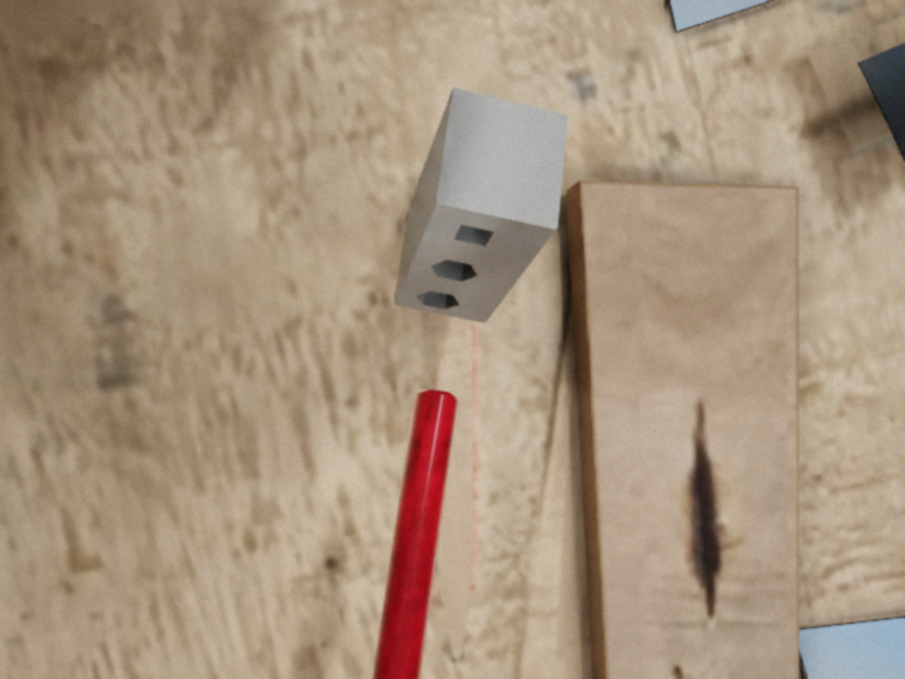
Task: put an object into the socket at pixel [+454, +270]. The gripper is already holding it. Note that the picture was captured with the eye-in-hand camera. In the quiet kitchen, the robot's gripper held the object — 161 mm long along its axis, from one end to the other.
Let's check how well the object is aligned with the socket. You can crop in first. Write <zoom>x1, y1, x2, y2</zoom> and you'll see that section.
<zoom>210, 200, 670, 660</zoom>
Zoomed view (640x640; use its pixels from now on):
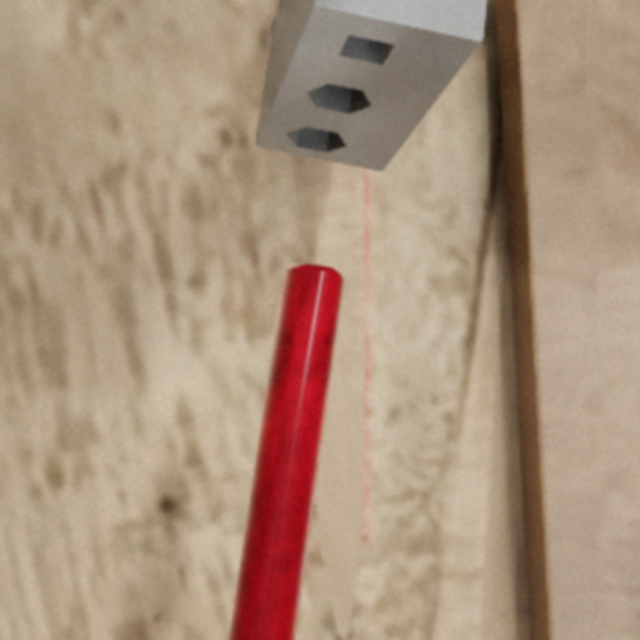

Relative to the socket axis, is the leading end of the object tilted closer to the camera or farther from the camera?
Closer

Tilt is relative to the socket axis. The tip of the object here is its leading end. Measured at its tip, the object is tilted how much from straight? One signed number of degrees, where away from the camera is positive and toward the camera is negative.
-6°

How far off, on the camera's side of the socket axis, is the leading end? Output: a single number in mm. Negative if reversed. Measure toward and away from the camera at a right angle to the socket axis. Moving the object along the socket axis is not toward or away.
+9

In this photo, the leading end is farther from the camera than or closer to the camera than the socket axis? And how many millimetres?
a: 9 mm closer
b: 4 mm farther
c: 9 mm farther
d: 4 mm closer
a
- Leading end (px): (315, 268)
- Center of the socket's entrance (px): (339, 99)
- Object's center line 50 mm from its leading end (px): (266, 596)
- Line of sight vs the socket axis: 65 degrees
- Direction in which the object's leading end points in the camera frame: [0.14, -0.96, 0.24]
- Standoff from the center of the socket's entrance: 34 mm
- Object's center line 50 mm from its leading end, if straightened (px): (269, 598)
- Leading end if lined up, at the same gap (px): (313, 284)
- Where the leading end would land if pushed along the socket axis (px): (341, 75)
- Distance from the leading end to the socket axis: 9 mm
